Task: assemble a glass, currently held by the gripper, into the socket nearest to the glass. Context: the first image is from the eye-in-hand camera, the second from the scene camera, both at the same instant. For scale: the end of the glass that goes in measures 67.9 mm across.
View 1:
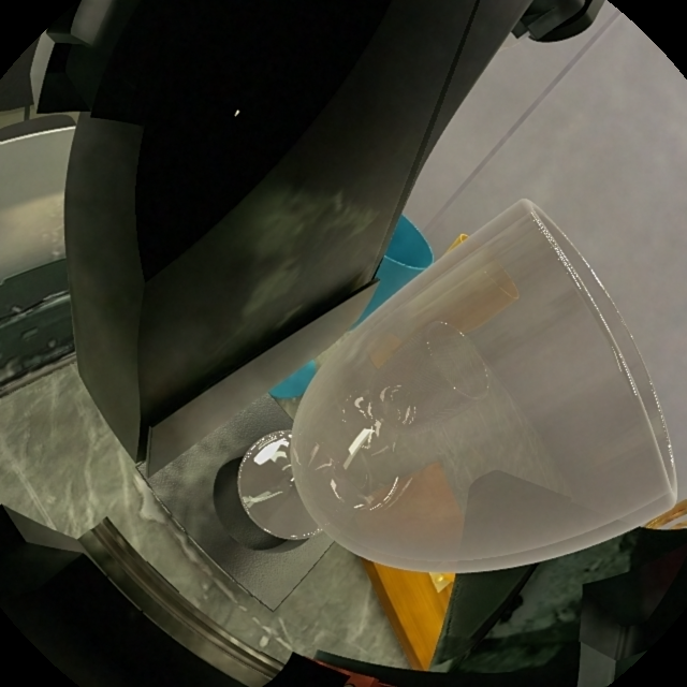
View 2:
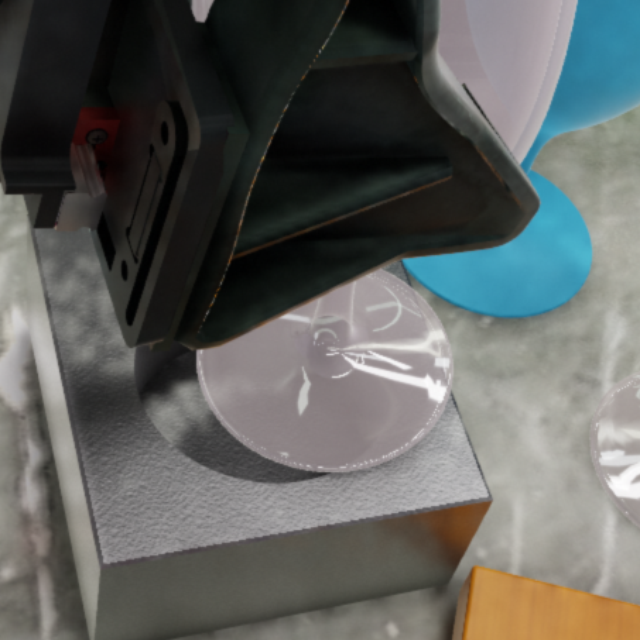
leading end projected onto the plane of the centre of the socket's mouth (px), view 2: (322, 373)
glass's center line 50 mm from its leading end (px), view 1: (328, 474)
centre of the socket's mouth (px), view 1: (271, 496)
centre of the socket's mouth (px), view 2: (267, 370)
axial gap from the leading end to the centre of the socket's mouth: 5.7 mm

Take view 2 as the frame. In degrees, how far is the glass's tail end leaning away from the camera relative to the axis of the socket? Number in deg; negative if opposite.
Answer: -3

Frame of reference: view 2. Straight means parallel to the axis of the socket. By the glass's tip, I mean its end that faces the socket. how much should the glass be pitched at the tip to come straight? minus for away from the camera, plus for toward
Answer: +3°

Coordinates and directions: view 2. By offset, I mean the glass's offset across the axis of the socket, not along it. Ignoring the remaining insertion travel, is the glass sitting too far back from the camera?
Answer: Yes.
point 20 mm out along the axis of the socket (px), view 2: (278, 325)
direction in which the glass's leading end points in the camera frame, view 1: [-0.46, 0.49, 0.74]
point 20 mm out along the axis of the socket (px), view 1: (282, 492)
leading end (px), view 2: (326, 361)

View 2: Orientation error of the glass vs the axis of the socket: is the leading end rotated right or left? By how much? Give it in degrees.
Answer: right, 4°

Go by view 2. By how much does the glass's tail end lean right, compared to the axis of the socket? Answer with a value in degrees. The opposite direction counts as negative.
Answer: -4
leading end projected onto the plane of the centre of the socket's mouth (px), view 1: (290, 485)
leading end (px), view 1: (293, 484)
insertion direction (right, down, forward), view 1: [-0.50, 0.55, 0.67]

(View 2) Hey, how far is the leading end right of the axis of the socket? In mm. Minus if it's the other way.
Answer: 14.4

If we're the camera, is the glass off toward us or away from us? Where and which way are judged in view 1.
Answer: away from us

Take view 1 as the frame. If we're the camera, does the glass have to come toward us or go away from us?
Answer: toward us
